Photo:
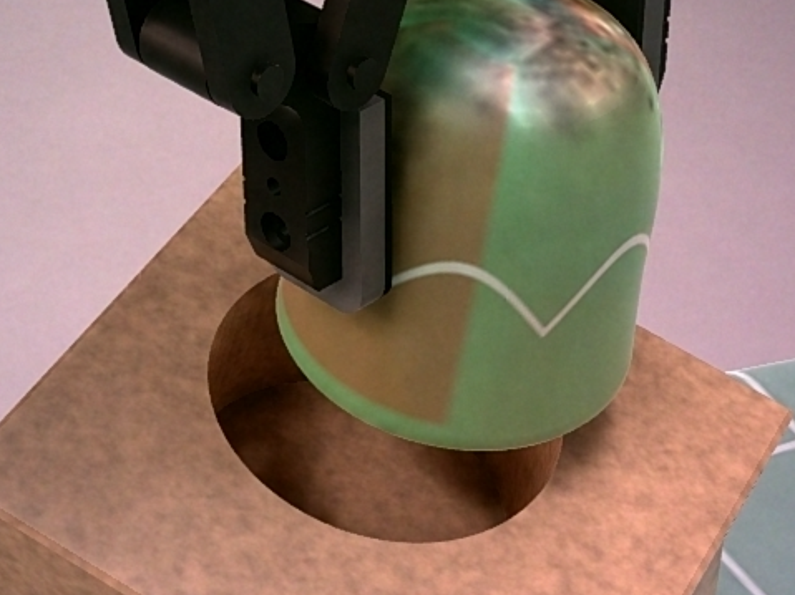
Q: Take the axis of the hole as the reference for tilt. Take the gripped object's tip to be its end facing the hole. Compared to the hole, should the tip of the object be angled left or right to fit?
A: Left.
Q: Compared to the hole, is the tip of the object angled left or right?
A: Right.
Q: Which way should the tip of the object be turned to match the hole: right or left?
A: Left
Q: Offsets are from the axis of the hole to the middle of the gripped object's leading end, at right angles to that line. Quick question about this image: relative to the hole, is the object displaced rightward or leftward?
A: It's displaced rightward.
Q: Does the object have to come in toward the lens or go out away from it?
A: in
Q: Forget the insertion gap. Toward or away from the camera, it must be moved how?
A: Toward the camera
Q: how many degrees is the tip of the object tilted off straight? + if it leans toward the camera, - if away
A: +4°
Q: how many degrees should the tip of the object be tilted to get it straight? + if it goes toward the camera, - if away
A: -4°
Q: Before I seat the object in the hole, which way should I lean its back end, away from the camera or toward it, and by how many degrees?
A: Toward the camera, by 4 degrees.
